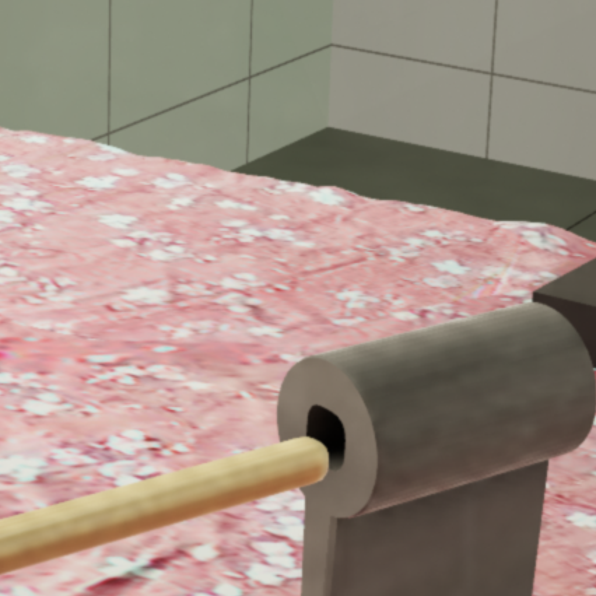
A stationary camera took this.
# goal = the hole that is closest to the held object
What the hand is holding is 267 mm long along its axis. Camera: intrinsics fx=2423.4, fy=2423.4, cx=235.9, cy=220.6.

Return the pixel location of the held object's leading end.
(321,455)
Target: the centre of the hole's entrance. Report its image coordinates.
(325,437)
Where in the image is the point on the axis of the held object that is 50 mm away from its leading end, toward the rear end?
(51,532)
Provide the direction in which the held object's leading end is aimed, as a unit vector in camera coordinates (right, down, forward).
[0.81, -0.17, 0.56]
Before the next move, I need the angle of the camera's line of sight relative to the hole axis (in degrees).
55°
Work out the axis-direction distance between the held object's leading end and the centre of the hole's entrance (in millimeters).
8.4 mm
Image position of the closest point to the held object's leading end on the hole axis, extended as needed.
(284,448)
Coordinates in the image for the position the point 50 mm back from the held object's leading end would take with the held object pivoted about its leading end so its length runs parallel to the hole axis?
(51,530)
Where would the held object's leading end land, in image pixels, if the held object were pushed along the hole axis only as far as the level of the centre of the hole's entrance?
(363,444)
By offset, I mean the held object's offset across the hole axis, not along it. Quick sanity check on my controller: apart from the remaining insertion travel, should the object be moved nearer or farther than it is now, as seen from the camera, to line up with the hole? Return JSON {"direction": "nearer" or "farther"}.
{"direction": "farther"}
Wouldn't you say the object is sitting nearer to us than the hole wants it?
Yes
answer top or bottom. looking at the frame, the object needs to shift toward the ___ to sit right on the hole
top
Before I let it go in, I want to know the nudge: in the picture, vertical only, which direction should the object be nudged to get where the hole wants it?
Up
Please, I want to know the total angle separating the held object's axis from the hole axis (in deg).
0°
